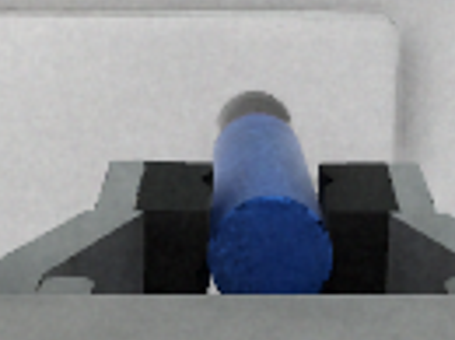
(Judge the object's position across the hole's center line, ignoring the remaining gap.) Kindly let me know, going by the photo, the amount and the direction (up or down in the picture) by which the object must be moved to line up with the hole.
Down, 4.0 mm
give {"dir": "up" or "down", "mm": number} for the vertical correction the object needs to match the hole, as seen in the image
{"dir": "down", "mm": 4.0}
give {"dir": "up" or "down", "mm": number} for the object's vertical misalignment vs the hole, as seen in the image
{"dir": "up", "mm": 4.0}
